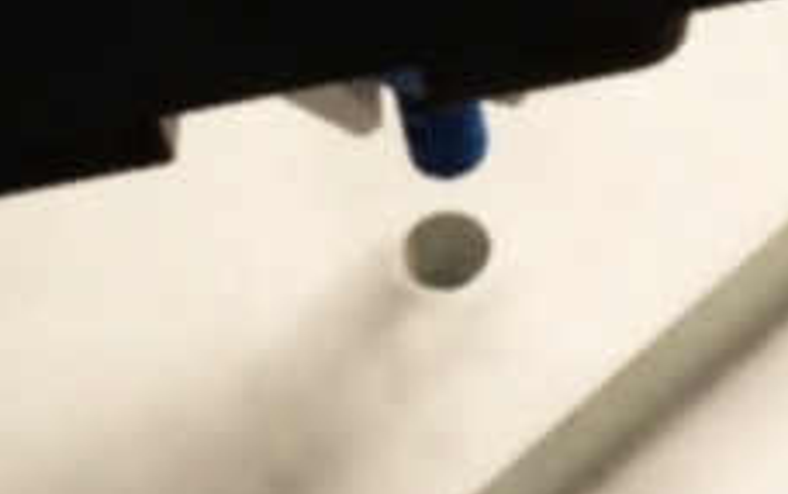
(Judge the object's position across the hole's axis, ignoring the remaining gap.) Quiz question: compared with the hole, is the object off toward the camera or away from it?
Away from it

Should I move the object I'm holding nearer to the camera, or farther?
I should move it nearer.

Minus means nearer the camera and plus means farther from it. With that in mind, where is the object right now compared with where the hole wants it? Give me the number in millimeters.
+5 mm

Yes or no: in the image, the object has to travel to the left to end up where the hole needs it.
Yes

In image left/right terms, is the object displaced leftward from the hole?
No
